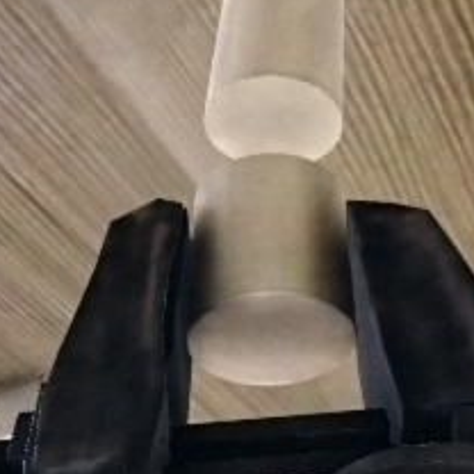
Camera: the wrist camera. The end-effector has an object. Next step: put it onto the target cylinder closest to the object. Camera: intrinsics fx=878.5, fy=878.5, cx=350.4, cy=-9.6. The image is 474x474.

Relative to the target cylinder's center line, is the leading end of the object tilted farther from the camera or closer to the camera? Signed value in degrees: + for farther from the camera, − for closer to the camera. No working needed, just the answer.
1

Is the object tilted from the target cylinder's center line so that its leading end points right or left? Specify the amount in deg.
left, 4°
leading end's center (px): (270, 202)
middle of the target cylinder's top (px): (273, 125)
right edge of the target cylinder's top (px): (342, 129)
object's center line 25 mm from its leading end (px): (272, 321)
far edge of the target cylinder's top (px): (270, 169)
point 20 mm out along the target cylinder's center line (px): (267, 204)
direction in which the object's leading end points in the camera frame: [-0.09, -0.63, 0.77]
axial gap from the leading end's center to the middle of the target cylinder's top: 18.3 mm
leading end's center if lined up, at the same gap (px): (267, 197)
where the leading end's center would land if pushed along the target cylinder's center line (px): (275, 130)
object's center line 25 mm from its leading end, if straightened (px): (261, 323)
